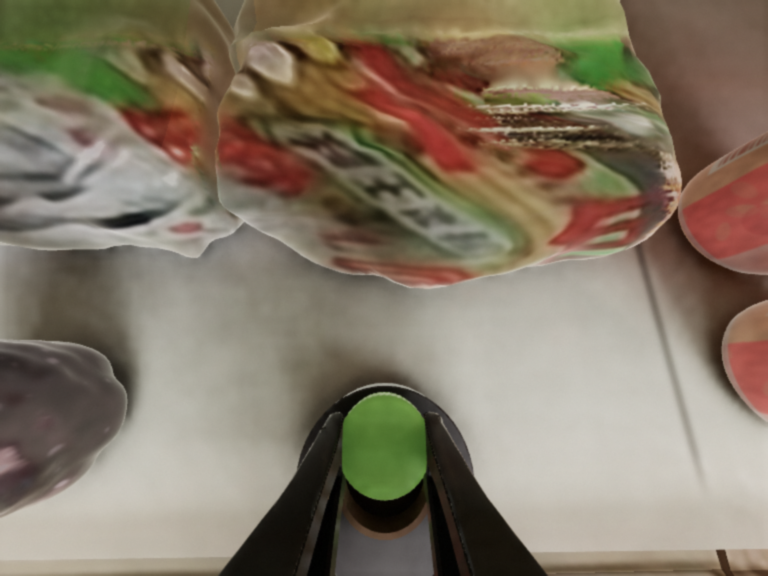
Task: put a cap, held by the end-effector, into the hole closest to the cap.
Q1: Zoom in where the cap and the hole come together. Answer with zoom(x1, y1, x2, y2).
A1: zoom(230, 266, 540, 576)
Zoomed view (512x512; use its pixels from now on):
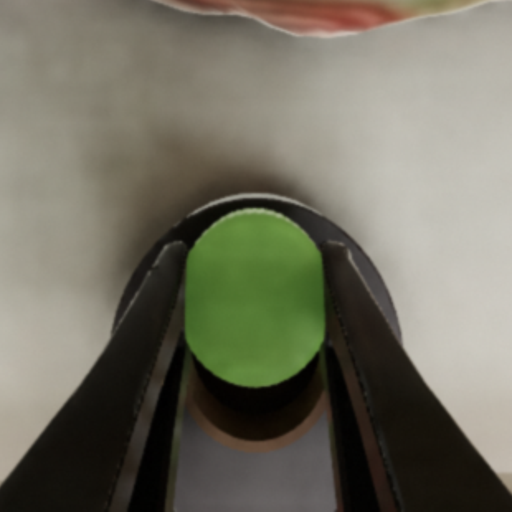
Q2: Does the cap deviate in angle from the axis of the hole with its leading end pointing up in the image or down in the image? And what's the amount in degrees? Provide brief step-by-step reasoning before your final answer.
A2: Leading end at [254, 279]
10 mm back along its center line: [254, 287]
If it were straight, that would be at [255, 290]
The difference has a component of 2.5 px up in the image
At about 5.51 px/mm, that's 2.5 / 5.51 = 0.5 mm
Its rear end leans asin(0.5 / 10) = 3° that way, so its leading end points down in the image
Final answer: 3° down
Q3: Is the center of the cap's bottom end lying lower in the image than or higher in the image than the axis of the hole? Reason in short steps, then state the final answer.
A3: Leading end at [254, 279], hole at [256, 354]
Gap along the axis ≈ 4.7 mm
Pushed straight in, it lands at [254, 274]
Its miss has a component of 79.9 px up in the image
Scale that way ≈ 4.96 px/mm
Offset = 79.9 / 4.96 = 16.1 mm
Final answer: higher
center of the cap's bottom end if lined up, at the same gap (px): [256, 363]
